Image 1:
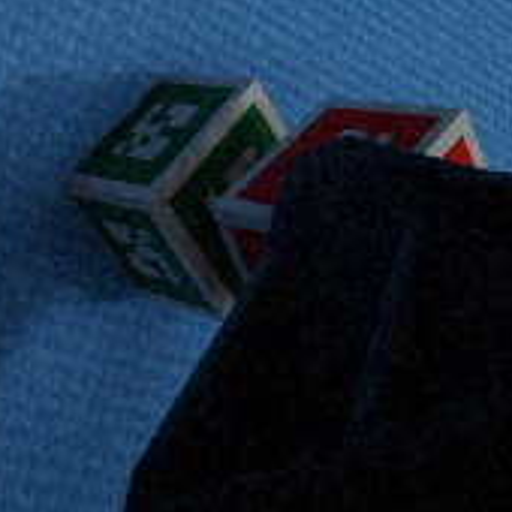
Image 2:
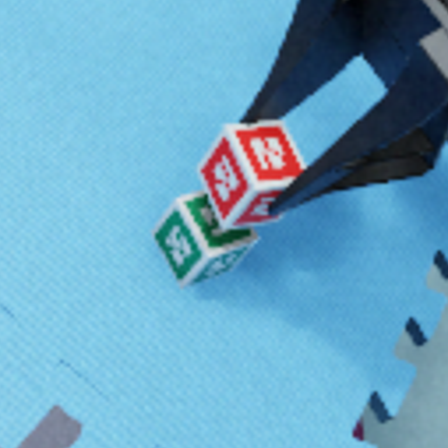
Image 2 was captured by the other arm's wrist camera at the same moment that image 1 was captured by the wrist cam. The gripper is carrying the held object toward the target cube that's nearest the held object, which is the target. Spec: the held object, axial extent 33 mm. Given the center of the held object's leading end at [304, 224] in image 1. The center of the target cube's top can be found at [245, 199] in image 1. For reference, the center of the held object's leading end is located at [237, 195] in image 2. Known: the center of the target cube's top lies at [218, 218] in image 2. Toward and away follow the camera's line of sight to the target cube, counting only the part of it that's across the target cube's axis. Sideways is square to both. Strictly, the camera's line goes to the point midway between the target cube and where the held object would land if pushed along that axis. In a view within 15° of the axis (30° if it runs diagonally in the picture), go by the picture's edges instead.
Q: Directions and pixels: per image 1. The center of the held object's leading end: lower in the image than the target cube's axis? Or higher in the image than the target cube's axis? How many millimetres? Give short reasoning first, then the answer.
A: Leading end at [304, 224], target cube at [245, 199]
Gap along the axis ≈ 17.8 mm
Pushed straight on, it lands at [241, 210]
Its miss has a component of 12.2 px toward the bottom of the picture
Scale that way ≈ 5.47 px/mm
Offset = 12.2 / 5.47 = 2.2 mm
Answer: lower, 2.2 mm

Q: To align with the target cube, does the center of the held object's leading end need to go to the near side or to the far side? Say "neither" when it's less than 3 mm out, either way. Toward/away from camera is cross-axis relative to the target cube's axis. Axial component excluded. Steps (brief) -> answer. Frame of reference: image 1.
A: Image 1: leading end at [304, 224], target cube at [245, 199]
Image 2: leading end at [237, 195], target cube at [218, 218]
Let g be the gap along the axis, d the offset away from image 1's camera, and s the offset downward in image 1
s ≈ 2.2 mm
In image 1 it looks 11.4 mm out along the axis: 0.66 g + 0.75 d - 0.01 s = 11.4
In image 2 it looks 0.0 mm across the axis (down is positive): -0.98 d - 0.2 s = 0.0
Solving: g = 17.8 mm, d = -0.4 mm
Answer: neither

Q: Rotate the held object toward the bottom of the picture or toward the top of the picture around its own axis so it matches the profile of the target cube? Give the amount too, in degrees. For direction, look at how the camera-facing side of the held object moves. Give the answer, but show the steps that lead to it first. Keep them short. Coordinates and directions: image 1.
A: Across its leading end, its midline runs from [244, 286] to [357, 168]
Matched to the target cube, that would run from [250, 298] to [352, 158]
So it's rolled about 9° toward the top of the picture
Answer: down, 9°
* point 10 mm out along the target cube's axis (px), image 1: [280, 206]
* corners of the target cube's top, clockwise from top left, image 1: [256, 77], [329, 197], [234, 328], [146, 202]
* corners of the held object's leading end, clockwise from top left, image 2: [195, 168], [250, 161], [278, 221], [222, 230]
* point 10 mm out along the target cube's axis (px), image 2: [227, 207]
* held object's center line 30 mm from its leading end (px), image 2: [267, 156]
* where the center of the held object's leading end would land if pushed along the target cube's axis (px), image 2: [220, 215]
